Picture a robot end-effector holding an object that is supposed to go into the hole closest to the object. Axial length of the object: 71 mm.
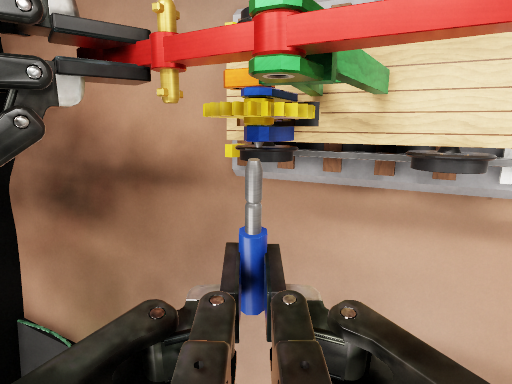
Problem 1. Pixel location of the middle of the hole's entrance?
[278, 76]
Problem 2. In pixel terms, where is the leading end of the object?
[254, 159]
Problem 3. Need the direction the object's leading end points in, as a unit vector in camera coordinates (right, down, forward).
[0.02, -0.93, -0.37]
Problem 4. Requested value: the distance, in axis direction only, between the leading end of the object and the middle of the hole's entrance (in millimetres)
31 mm
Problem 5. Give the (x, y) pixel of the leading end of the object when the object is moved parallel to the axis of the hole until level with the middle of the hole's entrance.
[254, 75]
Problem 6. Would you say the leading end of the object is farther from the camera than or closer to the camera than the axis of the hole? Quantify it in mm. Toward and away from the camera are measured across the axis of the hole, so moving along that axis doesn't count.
Hard to tell from this view: somewhere between 9 mm closer and 2 mm farther. I'd look again from closer, or from another side.
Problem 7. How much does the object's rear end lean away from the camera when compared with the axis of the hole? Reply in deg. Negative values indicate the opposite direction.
11
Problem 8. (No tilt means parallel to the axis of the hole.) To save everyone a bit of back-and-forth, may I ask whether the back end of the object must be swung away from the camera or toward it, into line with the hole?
Toward
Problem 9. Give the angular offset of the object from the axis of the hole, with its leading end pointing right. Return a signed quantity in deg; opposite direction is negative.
1
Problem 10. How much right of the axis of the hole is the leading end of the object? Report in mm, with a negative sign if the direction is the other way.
-9
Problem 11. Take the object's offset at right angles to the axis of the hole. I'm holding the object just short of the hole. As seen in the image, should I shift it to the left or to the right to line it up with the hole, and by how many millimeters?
To the right, 9 mm
